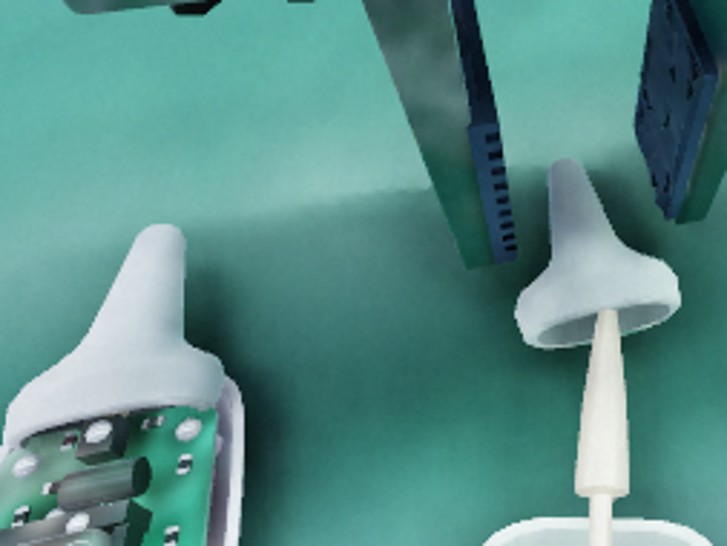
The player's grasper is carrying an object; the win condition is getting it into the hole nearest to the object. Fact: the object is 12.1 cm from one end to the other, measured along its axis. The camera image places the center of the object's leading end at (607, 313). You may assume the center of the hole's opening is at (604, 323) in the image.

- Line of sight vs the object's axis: 63.6°
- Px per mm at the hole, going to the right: 6.2
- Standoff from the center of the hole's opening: 2 mm
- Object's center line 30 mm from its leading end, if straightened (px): (666, 532)
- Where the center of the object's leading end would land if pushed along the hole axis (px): (604, 302)

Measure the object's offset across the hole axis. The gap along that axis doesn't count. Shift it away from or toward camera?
Away

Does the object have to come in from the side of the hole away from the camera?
No

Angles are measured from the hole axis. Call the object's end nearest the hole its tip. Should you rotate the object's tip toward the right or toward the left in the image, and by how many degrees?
Toward the left, 15.6°
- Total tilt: 15.6°
